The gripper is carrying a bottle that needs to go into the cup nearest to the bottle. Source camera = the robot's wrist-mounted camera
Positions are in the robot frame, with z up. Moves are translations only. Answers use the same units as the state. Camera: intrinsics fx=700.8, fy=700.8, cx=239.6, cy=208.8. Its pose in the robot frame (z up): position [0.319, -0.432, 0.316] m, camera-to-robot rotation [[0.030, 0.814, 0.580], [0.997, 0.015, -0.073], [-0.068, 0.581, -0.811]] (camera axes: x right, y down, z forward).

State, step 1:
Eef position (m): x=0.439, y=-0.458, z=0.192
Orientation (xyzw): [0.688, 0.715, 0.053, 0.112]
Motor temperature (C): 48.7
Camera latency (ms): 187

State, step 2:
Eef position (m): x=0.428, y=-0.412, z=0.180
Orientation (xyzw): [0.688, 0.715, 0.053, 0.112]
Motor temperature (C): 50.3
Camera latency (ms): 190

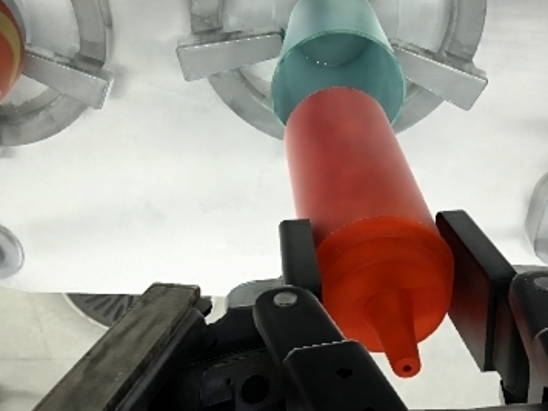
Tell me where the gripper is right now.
x=0.428, y=-0.412, z=0.180
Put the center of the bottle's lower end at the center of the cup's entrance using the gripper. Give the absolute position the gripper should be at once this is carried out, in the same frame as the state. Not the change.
x=0.427, y=-0.410, z=0.151
